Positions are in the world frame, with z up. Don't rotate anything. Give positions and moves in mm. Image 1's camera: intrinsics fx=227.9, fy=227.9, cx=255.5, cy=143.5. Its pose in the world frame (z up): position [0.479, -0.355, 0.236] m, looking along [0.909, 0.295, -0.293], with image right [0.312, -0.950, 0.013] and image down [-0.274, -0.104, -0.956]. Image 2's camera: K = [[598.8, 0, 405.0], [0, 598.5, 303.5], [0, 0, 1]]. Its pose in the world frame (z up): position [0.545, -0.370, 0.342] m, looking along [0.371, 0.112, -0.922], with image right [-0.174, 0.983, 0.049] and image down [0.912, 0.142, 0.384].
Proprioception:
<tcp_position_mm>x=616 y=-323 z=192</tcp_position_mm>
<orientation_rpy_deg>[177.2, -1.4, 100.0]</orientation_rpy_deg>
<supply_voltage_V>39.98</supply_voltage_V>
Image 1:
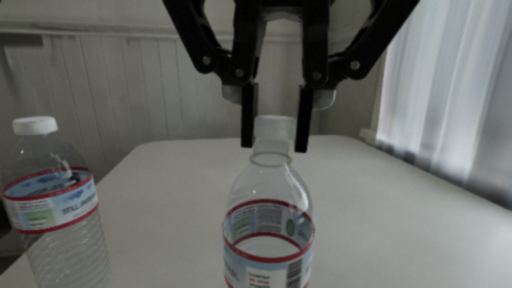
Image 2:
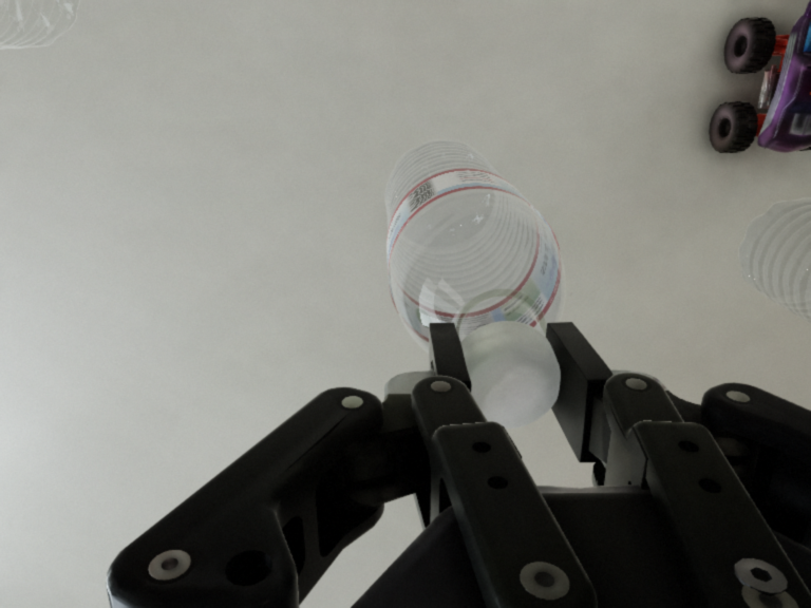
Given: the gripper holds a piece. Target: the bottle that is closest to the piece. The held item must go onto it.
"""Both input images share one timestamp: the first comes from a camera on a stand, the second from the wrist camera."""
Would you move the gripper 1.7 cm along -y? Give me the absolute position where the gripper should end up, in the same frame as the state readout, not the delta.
x=616 y=-340 z=192
